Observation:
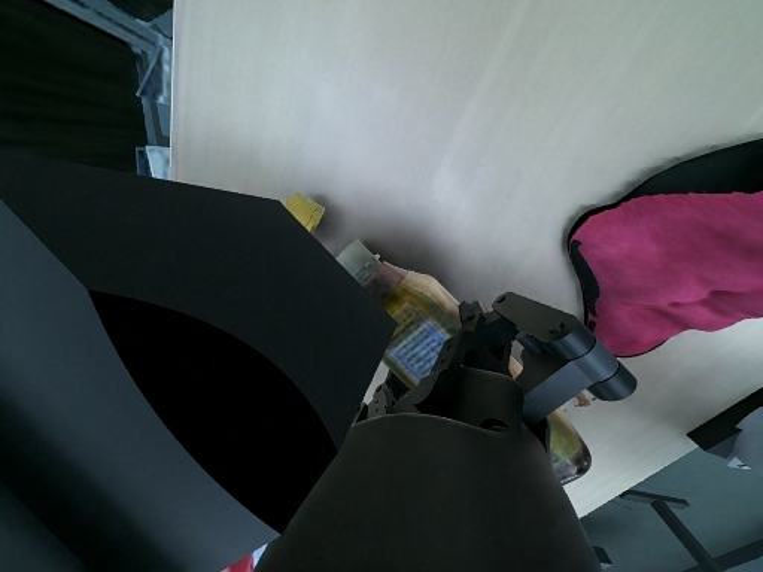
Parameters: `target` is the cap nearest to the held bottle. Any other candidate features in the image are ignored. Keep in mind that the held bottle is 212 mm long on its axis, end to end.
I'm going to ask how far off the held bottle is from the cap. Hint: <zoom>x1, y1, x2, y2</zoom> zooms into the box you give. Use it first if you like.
<zoom>270, 180, 450, 360</zoom>
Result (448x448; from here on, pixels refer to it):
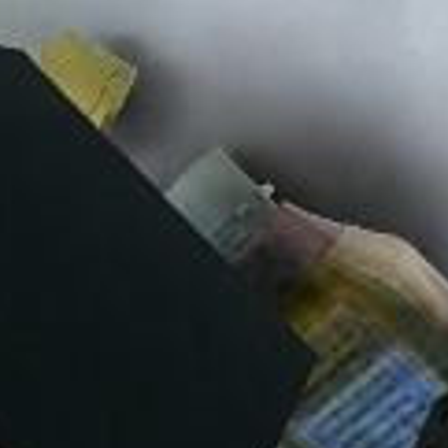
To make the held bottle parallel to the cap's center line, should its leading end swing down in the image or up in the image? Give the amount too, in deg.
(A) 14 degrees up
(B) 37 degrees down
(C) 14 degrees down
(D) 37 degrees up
C
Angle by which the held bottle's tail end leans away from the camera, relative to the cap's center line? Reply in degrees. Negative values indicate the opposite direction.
-16
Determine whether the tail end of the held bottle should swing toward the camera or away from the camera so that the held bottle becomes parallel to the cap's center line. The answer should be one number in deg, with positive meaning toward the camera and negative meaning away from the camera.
-16
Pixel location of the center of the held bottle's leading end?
[188, 178]
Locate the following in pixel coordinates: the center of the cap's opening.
[108, 119]
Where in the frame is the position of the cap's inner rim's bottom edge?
[83, 161]
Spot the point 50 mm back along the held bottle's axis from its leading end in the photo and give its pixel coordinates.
[307, 298]
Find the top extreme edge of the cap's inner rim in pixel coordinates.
[132, 77]
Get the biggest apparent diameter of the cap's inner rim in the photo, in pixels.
97 px
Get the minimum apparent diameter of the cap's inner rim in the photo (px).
8 px
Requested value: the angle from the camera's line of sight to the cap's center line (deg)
86 degrees
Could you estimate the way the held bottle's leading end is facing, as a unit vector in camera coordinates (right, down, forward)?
[-0.70, -0.71, -0.01]
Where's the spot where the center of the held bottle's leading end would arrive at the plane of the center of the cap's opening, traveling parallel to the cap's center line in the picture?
[106, 129]
